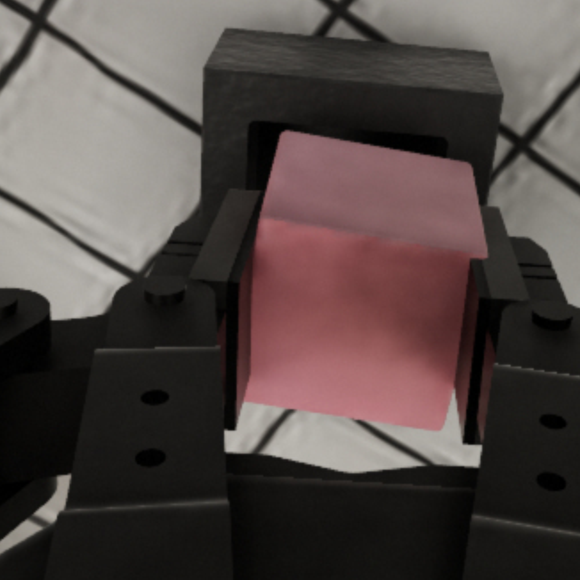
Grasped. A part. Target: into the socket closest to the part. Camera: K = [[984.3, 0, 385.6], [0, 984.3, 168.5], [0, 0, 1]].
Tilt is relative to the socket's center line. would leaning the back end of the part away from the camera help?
no

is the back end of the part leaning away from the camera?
yes

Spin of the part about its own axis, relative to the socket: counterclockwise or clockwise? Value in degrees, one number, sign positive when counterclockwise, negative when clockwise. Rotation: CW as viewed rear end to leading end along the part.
-5

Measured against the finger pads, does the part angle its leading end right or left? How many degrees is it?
0°

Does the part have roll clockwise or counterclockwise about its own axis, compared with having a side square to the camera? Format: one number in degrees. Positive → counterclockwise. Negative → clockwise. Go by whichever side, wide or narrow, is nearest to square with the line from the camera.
-8

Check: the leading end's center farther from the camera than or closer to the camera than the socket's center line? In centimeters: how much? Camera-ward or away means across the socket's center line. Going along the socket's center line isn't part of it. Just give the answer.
Closer, 0.29 cm

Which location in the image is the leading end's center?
(361, 226)

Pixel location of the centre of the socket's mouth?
(341, 216)

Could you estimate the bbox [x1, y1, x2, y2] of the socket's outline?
[240, 119, 448, 305]

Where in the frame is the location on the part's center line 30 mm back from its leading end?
(356, 322)

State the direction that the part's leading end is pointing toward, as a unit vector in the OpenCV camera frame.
[0.00, -0.42, 0.91]

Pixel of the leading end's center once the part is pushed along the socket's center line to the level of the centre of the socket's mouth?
(362, 203)

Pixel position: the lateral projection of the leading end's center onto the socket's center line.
(339, 240)

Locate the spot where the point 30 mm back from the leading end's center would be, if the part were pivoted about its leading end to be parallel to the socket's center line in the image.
(357, 317)

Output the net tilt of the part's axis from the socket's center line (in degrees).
2°
